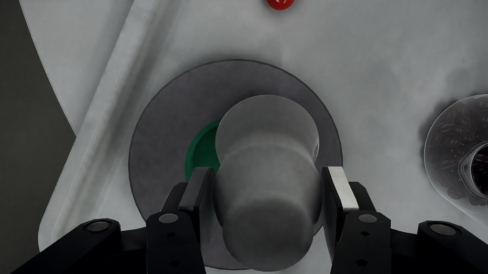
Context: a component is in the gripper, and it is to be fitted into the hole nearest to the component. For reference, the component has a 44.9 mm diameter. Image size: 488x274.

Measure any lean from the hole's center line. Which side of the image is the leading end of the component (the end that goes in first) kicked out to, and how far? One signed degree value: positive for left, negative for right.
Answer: -5°
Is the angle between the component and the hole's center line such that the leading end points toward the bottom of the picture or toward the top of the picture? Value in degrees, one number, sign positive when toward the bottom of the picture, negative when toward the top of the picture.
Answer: -17
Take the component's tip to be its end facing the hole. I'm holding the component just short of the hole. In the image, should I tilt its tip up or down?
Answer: Down
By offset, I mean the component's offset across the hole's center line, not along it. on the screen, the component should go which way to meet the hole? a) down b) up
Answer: a
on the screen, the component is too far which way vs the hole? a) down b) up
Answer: b
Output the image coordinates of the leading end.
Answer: (266, 143)
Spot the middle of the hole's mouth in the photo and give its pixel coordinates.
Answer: (236, 167)
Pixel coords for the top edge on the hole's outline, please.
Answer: (236, 121)
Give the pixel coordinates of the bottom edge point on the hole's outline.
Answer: (236, 212)
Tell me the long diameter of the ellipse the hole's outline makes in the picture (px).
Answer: 93
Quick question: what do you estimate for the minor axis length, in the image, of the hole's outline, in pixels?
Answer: 91
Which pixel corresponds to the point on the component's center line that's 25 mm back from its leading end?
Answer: (267, 170)
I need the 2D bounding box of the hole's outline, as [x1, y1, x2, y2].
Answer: [189, 121, 282, 212]
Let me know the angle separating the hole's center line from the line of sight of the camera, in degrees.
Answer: 10
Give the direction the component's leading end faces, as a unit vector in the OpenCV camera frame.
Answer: [0.04, -0.41, 0.91]
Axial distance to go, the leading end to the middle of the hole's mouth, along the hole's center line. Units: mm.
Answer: Can't tell exactly when looking along the axis: roughly 19 to 43 mm. A side view would settle it.
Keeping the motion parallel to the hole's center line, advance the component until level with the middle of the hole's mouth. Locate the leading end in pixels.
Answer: (261, 136)
